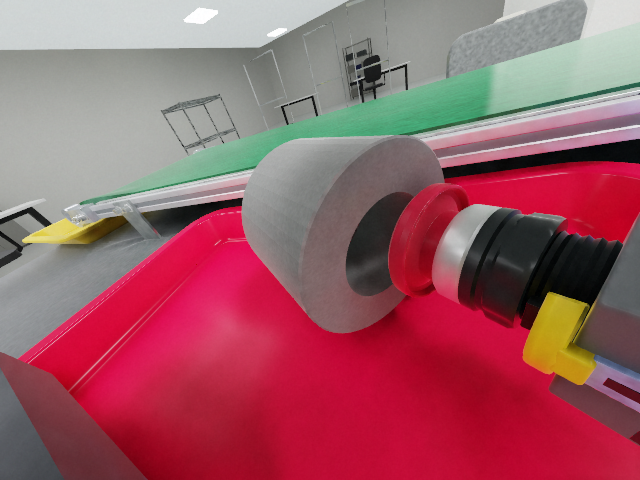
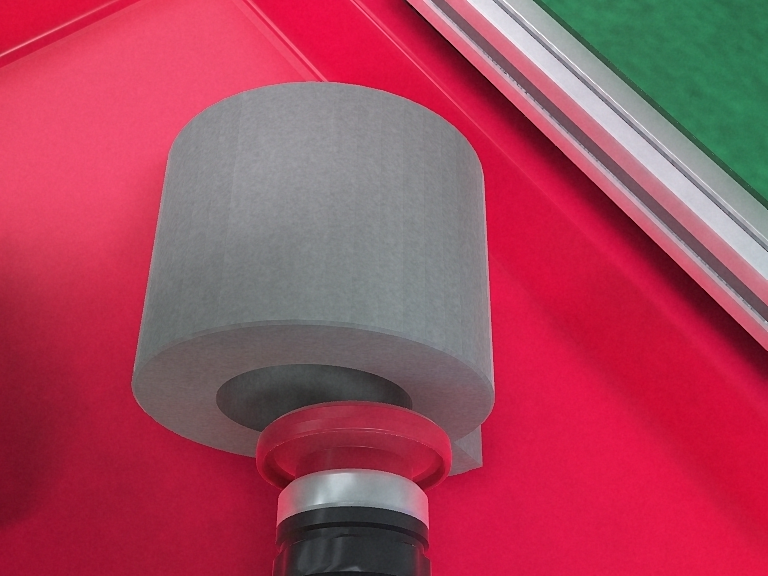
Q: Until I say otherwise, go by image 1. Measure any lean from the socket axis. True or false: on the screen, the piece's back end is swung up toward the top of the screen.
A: True
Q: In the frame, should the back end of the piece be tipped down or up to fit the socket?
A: down
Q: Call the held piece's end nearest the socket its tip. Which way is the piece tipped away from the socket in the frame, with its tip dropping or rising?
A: dropping
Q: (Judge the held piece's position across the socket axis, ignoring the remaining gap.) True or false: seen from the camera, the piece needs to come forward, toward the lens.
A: True
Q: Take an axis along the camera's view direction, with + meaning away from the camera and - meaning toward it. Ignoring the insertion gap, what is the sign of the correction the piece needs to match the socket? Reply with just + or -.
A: -
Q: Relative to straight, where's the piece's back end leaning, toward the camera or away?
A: It's leaning toward the camera.
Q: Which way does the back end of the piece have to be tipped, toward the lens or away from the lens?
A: Away from the lens
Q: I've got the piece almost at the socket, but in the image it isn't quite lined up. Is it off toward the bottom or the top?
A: top
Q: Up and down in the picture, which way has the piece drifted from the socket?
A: Up
